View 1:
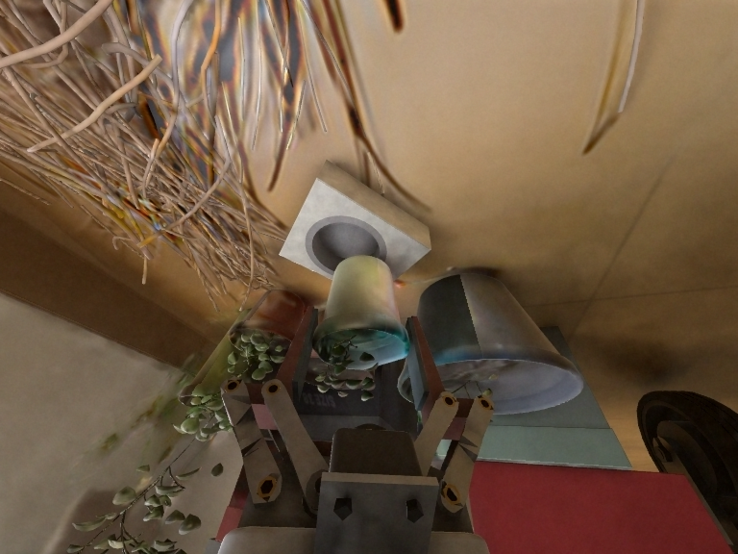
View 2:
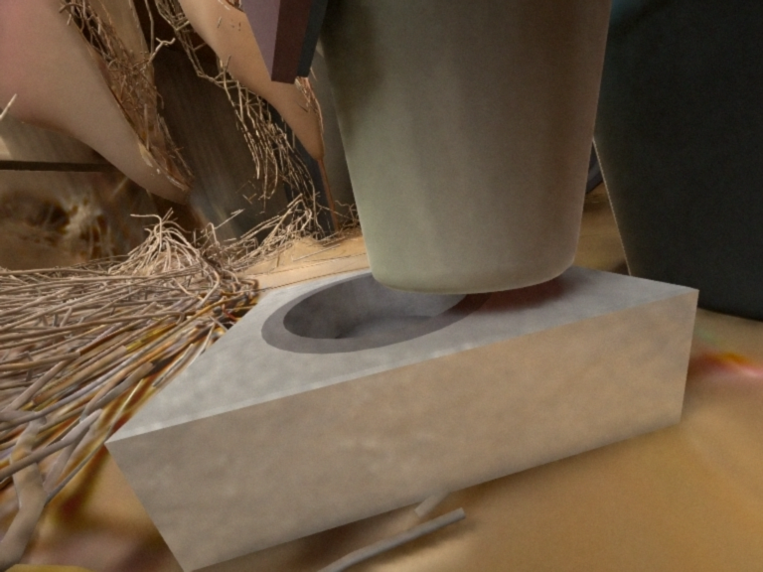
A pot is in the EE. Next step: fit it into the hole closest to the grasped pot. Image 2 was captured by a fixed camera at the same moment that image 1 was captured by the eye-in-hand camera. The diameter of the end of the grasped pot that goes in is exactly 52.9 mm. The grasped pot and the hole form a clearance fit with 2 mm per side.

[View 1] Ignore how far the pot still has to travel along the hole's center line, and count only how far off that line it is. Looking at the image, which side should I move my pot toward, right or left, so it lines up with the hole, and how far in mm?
Left, 18.1 mm
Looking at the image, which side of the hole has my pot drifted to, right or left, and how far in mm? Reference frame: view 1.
Right, 18.1 mm
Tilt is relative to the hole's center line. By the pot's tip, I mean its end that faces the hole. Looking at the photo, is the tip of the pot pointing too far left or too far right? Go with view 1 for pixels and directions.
It's pointing too far left.
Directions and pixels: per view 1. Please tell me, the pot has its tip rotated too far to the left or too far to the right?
Too far to the left.
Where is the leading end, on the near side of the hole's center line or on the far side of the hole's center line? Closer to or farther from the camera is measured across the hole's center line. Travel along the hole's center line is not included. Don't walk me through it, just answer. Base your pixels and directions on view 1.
Far side
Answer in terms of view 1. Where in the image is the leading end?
(363, 274)
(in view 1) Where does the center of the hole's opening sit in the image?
(345, 251)
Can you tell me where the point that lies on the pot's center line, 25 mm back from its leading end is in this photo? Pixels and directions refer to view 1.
(362, 296)
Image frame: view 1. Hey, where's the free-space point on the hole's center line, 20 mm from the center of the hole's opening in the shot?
(341, 268)
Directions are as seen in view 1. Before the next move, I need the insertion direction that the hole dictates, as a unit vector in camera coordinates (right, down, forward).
[0.09, -0.74, 0.67]
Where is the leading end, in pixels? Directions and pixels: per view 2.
(461, 271)
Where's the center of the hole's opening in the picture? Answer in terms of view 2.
(375, 293)
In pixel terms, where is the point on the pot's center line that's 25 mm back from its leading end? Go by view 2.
(456, 176)
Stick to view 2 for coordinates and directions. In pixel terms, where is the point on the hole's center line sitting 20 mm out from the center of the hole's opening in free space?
(362, 230)
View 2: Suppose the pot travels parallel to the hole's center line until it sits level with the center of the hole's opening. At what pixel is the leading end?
(463, 284)
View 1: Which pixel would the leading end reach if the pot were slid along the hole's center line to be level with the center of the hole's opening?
(363, 270)
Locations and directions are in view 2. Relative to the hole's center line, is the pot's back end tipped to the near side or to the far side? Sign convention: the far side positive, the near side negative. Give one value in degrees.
3
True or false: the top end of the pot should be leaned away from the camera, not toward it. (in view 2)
False
